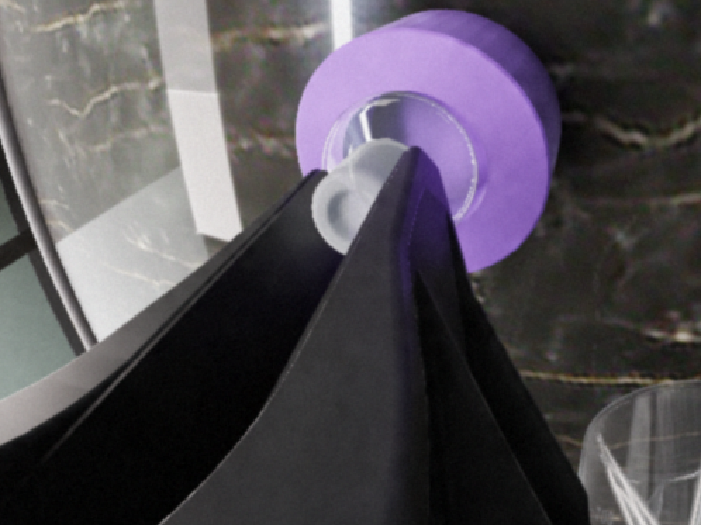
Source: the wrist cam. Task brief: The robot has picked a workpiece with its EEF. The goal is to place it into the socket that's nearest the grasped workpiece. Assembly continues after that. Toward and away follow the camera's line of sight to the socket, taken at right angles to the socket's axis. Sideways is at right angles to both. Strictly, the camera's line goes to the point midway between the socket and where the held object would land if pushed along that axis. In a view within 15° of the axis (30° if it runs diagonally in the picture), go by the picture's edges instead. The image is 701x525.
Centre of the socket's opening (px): (412, 165)

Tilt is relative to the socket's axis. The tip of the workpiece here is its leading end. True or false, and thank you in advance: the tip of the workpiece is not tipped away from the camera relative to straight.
False
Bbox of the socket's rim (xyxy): [342, 91, 487, 231]
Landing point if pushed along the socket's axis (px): (407, 160)
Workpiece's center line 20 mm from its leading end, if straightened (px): (366, 206)
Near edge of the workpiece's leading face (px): (450, 109)
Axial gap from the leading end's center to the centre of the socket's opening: 4.2 mm
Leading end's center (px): (401, 167)
